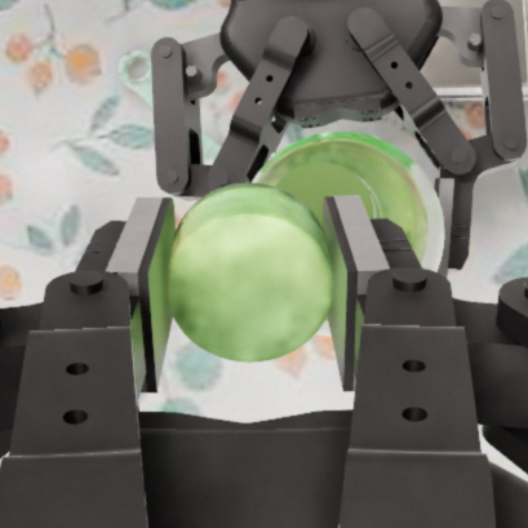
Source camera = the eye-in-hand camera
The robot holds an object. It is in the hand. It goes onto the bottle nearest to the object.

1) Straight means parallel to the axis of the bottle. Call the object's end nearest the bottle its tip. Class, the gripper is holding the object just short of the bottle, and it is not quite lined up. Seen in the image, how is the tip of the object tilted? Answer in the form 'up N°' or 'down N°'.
up 24.6°
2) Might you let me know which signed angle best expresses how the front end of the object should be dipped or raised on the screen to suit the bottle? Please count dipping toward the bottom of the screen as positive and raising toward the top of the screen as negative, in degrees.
+24.6°
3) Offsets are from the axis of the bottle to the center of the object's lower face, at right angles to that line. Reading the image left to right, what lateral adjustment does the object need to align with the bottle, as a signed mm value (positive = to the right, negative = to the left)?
+10 mm
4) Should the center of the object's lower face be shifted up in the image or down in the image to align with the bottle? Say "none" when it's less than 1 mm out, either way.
up
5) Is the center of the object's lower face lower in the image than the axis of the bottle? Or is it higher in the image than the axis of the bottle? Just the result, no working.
lower
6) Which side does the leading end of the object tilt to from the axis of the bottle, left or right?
left
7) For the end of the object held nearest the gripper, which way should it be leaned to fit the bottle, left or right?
left
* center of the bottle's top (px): [319, 215]
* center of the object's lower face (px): [249, 256]
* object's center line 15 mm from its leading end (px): [249, 287]
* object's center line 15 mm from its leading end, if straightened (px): [232, 252]
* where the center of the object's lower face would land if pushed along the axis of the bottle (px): [276, 262]
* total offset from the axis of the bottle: 15 mm
